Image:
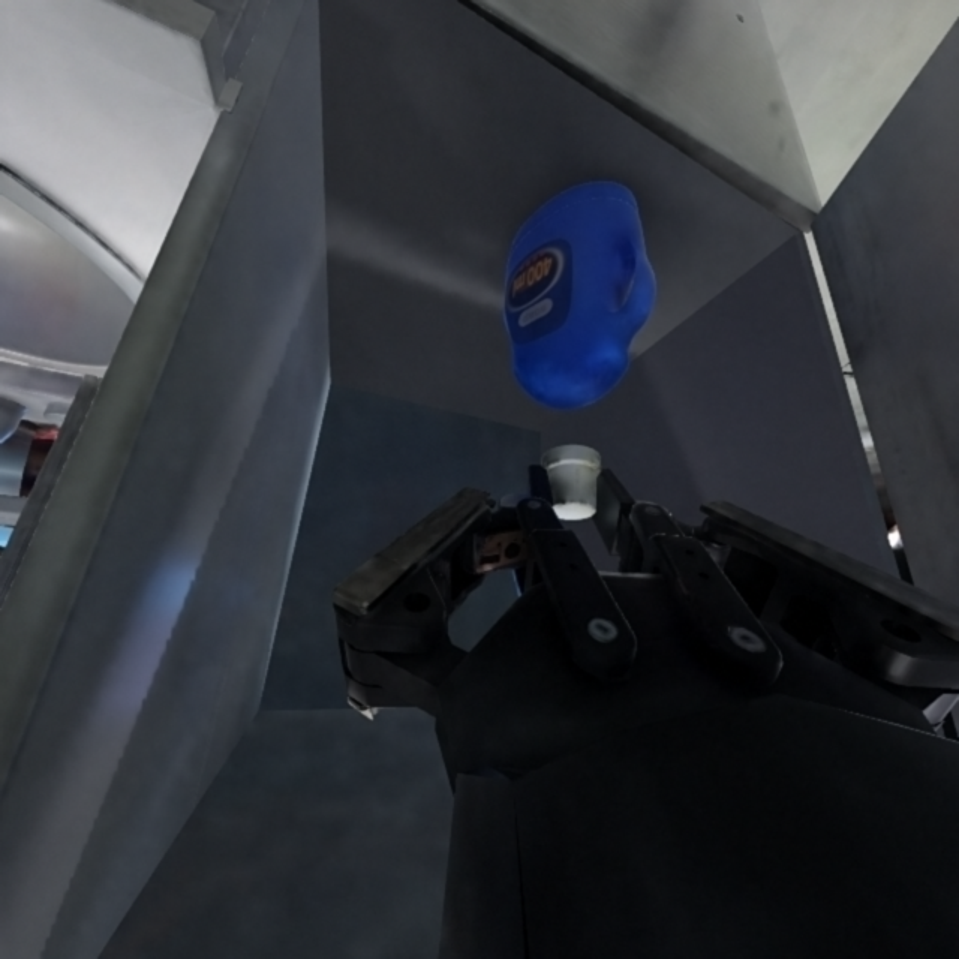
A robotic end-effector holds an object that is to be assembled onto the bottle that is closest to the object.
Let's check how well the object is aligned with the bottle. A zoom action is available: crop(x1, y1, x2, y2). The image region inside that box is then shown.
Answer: crop(440, 360, 620, 540)
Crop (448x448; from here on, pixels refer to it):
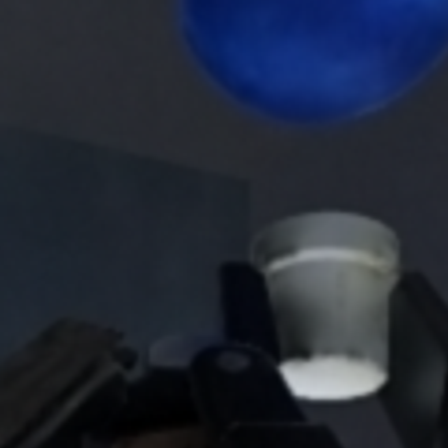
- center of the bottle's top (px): (332, 106)
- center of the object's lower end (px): (322, 248)
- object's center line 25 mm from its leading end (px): (326, 381)
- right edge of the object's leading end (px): (398, 245)
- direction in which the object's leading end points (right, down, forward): [0.08, -0.90, 0.43]
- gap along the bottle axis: 28.3 mm
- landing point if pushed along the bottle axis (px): (320, 106)

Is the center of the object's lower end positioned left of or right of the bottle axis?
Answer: left

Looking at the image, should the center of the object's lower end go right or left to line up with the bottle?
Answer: right

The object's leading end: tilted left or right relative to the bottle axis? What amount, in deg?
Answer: 0°

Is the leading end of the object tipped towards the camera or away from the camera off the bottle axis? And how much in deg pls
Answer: away, 7°

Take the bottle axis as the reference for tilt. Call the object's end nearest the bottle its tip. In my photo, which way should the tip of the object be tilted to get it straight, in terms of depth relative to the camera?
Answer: Toward the camera
